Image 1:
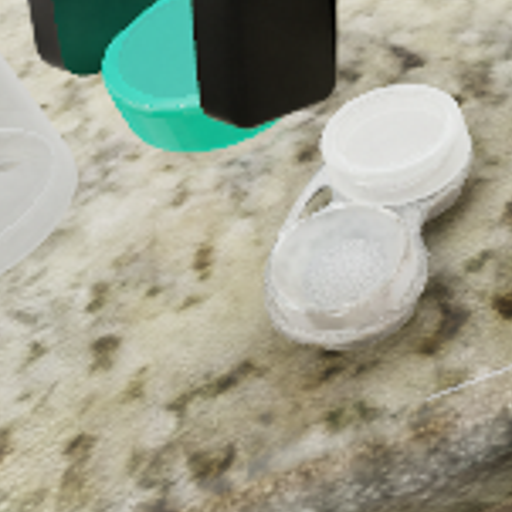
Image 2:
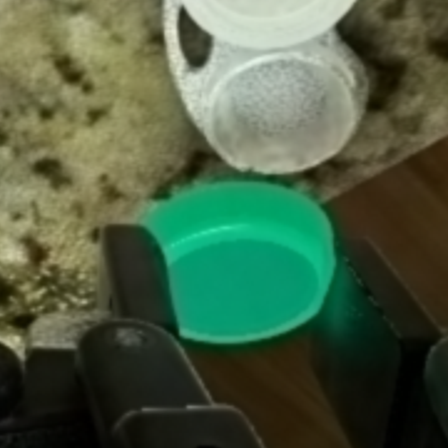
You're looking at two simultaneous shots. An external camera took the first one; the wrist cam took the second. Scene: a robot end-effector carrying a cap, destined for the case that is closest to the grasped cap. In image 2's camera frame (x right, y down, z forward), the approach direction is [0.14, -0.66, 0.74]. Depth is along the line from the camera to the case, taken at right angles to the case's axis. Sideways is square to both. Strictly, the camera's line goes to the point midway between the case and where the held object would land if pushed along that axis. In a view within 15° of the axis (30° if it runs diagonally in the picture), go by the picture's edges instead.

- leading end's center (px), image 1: [220, 80]
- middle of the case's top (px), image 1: [337, 253]
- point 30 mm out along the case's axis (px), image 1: [280, 131]
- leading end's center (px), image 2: [229, 246]
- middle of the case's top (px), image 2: [279, 117]
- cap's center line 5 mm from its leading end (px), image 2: [233, 271]
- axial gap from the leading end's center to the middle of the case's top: 37.1 mm
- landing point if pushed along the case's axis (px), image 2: [222, 106]
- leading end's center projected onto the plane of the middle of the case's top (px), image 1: [298, 234]

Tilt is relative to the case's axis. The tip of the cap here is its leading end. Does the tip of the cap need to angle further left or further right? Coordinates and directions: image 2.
Further right

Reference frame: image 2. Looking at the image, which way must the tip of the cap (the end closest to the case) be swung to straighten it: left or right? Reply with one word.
right

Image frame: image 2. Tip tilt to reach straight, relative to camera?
7.7° away from the camera.

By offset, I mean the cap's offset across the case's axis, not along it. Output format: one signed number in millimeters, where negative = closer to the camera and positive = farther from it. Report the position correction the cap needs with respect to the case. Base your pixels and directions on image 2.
3.8

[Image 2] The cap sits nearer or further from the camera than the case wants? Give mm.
Nearer, 3.8 mm.
